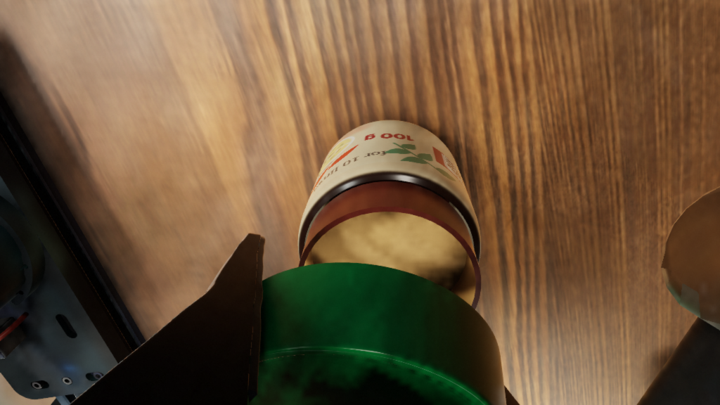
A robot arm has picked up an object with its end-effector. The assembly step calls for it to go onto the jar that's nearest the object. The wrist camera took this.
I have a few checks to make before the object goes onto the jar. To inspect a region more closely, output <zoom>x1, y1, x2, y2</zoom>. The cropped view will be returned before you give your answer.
<zoom>210, 25, 590, 405</zoom>
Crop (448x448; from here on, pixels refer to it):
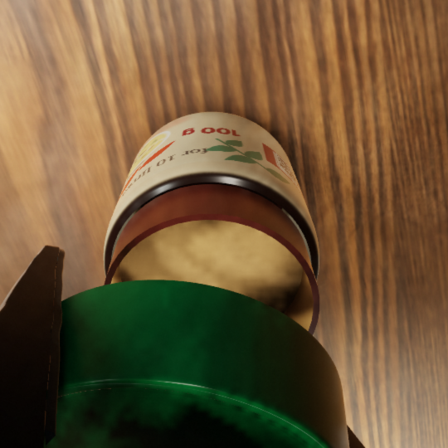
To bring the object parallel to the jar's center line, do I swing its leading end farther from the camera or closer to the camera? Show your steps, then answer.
Leading end at x=176, y=396
10 mm back along its center line: x=170, y=441
If it were straight, that would be at x=172, y=435
The difference has a component of 6.4 px farther from the camera
At about 3.66 px/mm, that's 6.4 / 3.66 = 1.7 mm
Its back end leans asin(1.7 / 10) = 10° that way, so its leading end points closer to the camera
Final answer: Farther
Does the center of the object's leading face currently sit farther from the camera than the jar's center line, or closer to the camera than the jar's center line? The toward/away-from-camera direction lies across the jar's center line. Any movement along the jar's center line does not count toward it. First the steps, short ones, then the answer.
Leading end at x=176, y=396, jar at x=209, y=310
Gap along the axis ≈ 36.4 mm
Pushed straight on, it lands at x=184, y=295
Its miss has a component of 14.0 px closer to the camera
Scale that way ≈ 3.03 px/mm
Offset = 14.0 / 3.03 = 4.6 mm
Final answer: Closer
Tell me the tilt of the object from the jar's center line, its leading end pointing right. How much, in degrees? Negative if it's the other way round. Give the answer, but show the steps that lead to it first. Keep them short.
Leading end at x=176, y=396
10 mm back along its center line: x=170, y=441
If it were straight, that would be at x=172, y=435
The difference has a component of 2.4 px left
At about 5.16 px/mm, that's 2.4 / 5.16 = 0.5 mm
Its back end leans asin(0.5 / 10) = 3° that way, so its leading end points right
Final answer: 3
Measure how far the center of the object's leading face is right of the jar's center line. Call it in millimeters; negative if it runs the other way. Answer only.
-6.9
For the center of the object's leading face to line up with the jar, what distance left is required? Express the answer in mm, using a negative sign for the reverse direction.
-6.9
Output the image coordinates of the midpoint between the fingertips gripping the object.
x=169, y=328
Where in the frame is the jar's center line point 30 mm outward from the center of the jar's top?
x=208, y=392
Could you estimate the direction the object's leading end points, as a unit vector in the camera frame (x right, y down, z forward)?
[0.11, -0.59, 0.80]
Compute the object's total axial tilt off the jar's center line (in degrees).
10
